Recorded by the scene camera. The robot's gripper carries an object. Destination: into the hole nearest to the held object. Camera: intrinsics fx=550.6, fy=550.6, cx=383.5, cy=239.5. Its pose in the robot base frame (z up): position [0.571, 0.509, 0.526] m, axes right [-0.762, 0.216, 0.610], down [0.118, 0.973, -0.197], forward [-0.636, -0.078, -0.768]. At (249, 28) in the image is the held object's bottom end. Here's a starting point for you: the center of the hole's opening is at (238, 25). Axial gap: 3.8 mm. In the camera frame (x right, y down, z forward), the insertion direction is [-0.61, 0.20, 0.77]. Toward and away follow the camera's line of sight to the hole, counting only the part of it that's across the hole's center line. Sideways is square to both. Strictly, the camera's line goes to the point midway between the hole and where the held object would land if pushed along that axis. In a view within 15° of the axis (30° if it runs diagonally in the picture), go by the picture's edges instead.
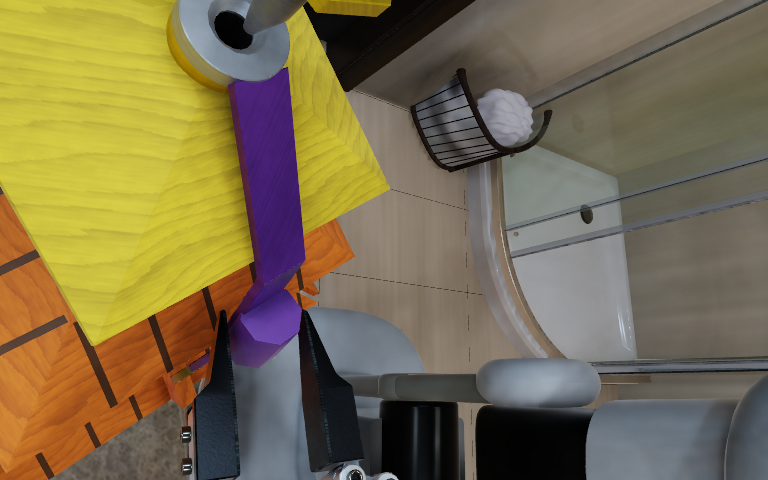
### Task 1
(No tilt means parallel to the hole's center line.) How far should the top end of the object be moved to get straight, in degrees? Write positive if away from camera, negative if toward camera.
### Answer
-4°

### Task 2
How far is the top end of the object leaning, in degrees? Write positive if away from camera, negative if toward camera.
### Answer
+4°

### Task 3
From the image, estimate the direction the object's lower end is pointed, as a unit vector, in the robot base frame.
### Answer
[0.06, 0.03, -1.00]

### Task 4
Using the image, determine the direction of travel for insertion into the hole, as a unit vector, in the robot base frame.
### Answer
[0.00, 0.00, -1.00]

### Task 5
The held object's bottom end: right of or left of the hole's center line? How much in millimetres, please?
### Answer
2.5 mm right

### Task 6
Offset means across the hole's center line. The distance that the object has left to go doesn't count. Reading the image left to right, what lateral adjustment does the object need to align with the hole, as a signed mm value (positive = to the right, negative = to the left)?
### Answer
-2.5 mm

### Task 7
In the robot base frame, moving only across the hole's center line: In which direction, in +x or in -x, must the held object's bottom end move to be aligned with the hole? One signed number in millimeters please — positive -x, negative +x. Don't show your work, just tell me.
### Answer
-0.9

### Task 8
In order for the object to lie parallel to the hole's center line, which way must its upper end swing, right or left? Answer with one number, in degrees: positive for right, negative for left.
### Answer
-1

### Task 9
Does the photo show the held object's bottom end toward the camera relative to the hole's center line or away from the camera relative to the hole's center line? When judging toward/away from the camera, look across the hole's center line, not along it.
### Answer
Toward

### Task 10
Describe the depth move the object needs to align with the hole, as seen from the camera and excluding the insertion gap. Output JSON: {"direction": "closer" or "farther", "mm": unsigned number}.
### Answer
{"direction": "farther", "mm": 1.4}

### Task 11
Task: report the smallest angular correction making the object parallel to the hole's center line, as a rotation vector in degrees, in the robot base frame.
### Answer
[-2, 4, 0]
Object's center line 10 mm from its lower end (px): (269, 7)
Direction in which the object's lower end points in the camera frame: [-0.65, 0.23, 0.72]
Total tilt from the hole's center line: 4°
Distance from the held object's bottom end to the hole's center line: 2.9 mm
